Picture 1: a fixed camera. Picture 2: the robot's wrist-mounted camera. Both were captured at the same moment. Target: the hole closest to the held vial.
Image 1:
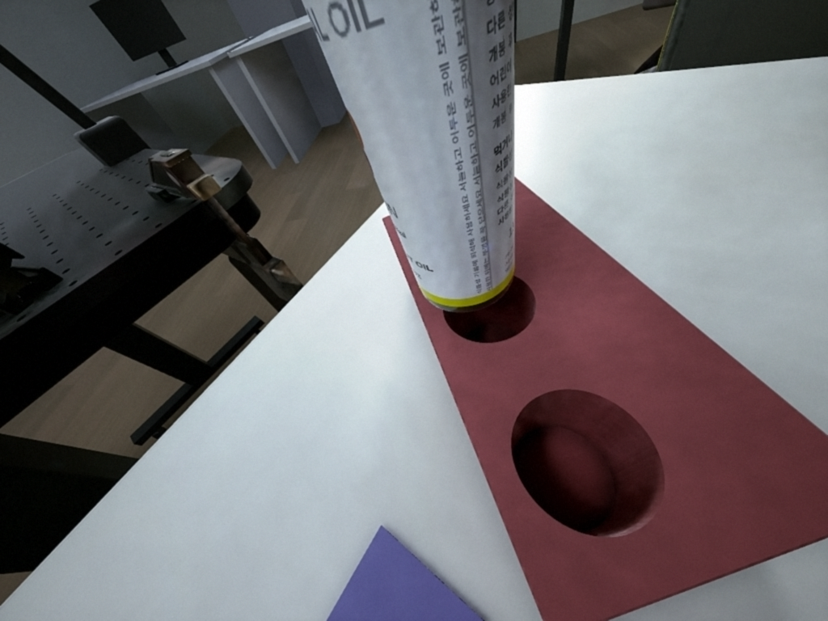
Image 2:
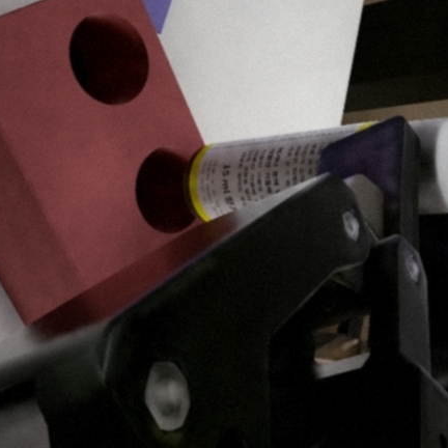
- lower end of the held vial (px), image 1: (465, 277)
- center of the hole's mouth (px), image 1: (487, 303)
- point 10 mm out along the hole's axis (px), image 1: (485, 280)
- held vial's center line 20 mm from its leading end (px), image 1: (453, 212)
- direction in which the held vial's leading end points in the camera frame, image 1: [0.26, 0.58, 0.77]
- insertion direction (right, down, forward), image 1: [0.25, 0.59, 0.77]
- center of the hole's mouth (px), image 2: (171, 189)
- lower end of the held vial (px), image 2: (212, 185)
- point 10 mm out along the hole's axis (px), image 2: (194, 187)
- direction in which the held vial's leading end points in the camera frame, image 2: [-0.79, 0.08, 0.60]
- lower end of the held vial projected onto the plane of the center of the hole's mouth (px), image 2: (184, 187)
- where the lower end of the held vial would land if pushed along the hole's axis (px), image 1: (470, 305)
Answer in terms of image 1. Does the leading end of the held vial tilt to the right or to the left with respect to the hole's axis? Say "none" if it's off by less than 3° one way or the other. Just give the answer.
none
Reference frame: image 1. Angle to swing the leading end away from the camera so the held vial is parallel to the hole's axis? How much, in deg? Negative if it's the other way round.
0
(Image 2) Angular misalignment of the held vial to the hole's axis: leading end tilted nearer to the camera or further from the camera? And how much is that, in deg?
0°
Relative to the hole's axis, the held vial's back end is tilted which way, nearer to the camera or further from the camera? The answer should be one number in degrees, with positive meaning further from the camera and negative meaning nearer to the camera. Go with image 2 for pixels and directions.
0
